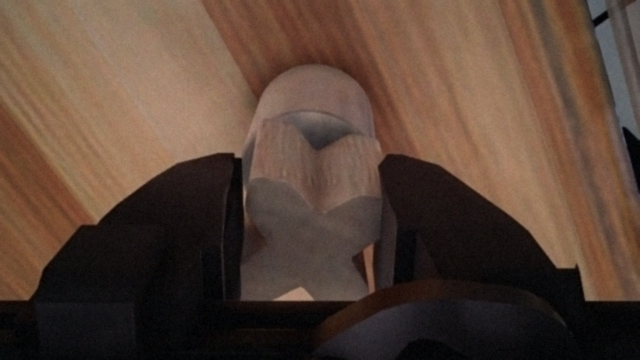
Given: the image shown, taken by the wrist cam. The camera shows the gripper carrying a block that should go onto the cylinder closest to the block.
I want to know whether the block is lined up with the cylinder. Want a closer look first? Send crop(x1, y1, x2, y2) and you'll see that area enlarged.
crop(210, 50, 490, 330)
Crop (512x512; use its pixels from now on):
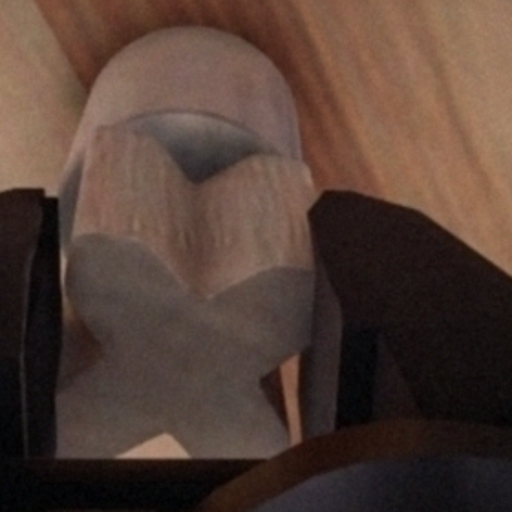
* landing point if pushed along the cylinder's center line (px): (182, 229)
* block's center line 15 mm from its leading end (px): (181, 315)
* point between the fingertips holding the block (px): (180, 288)
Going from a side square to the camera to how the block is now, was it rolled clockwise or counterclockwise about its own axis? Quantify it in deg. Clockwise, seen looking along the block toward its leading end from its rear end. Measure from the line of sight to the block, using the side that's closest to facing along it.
12 degrees clockwise
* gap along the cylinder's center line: 3.5 mm
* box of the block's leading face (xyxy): [57, 120, 313, 353]
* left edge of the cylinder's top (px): (53, 214)
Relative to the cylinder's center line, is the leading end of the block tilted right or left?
left
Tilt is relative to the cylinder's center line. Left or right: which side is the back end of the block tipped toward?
Right
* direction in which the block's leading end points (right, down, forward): [-0.02, -0.47, 0.88]
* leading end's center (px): (180, 243)
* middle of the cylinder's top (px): (180, 228)
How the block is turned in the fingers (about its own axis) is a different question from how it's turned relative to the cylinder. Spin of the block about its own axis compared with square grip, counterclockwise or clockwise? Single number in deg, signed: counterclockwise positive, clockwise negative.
-10
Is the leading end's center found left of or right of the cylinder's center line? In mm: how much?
0.2 mm right
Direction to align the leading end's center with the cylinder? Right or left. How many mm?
0.2 mm left
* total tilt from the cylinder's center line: 3 degrees
